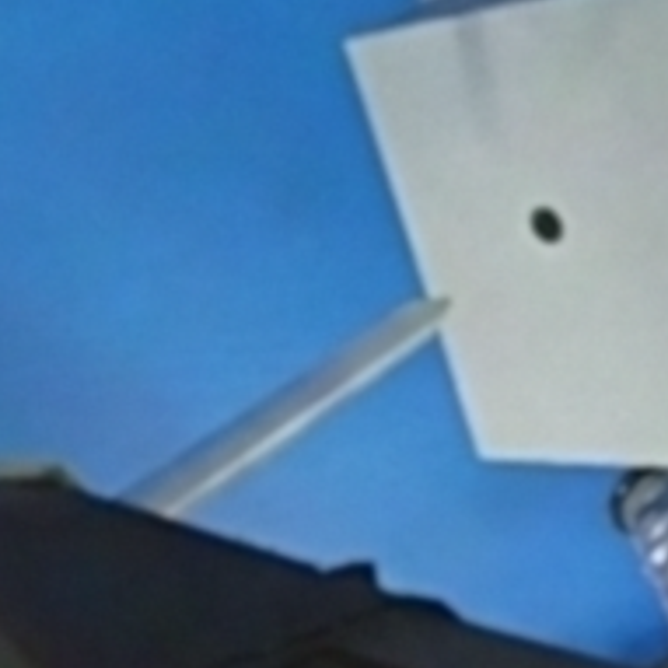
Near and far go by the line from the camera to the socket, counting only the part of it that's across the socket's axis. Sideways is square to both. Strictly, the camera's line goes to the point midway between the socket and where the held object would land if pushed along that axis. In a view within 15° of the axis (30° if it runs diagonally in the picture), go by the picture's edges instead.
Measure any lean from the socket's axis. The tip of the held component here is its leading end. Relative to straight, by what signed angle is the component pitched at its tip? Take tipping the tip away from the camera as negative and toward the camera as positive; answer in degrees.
-18°

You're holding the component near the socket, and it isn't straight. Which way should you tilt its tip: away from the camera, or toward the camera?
toward

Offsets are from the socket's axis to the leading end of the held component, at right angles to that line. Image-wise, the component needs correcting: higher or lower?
Higher

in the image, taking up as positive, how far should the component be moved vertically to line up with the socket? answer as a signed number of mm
+1 mm

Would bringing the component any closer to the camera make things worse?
No

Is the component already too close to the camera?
No
